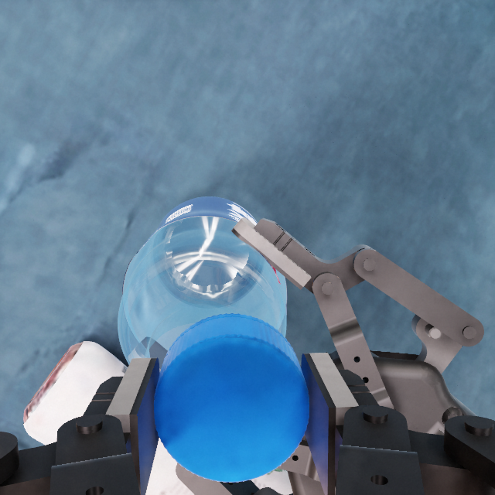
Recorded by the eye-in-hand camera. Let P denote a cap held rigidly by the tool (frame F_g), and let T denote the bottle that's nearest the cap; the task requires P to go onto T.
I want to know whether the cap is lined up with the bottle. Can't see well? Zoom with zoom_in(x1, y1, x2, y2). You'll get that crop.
zoom_in(80, 205, 370, 495)
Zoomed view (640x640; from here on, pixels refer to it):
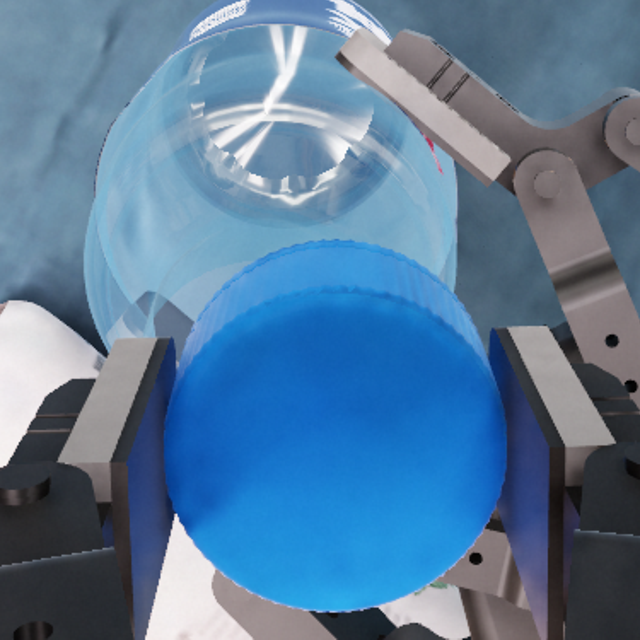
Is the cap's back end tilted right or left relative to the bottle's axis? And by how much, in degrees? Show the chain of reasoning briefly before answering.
Leading end at (333, 388)
20 mm back along its center line: (336, 457)
If it were straight, that would be at (338, 464)
The difference has a component of 1.6 px left
At about 8.69 px/mm, that's 1.6 / 8.69 = 0.2 mm
Its back end leans asin(0.2 / 20) = 1° that way, so its leading end points right
Answer: Left, 1 degree
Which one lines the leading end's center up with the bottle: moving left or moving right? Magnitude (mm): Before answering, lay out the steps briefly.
Leading end at (333, 388), bottle at (261, 380)
Gap along the axis ≈ 4.0 mm
Pushed straight on, it lands at (333, 375)
Its miss has a component of 71.4 px right
Scale that way ≈ 7.45 px/mm
Offset = 71.4 / 7.45 = 9.6 mm
Answer: Left, 9.6 mm
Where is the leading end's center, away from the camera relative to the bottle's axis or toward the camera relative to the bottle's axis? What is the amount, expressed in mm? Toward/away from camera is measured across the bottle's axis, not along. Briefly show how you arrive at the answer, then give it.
Leading end at (333, 388), bottle at (261, 380)
Gap along the axis ≈ 4.0 mm
Pushed straight on, it lands at (333, 375)
Its miss has a component of 5.4 px toward the camera
Scale that way ≈ 6.93 px/mm
Offset = 5.4 / 6.93 = 0.8 mm
Answer: Toward, 0.8 mm
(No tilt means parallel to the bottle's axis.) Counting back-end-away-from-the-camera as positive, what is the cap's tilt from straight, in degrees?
-3 degrees
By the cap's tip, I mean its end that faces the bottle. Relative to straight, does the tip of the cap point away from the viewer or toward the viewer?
away
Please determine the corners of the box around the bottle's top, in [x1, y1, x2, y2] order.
[135, 262, 386, 494]
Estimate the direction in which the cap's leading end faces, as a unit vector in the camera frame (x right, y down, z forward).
[-0.05, -0.16, 0.99]
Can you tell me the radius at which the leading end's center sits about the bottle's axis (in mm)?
9.6 mm
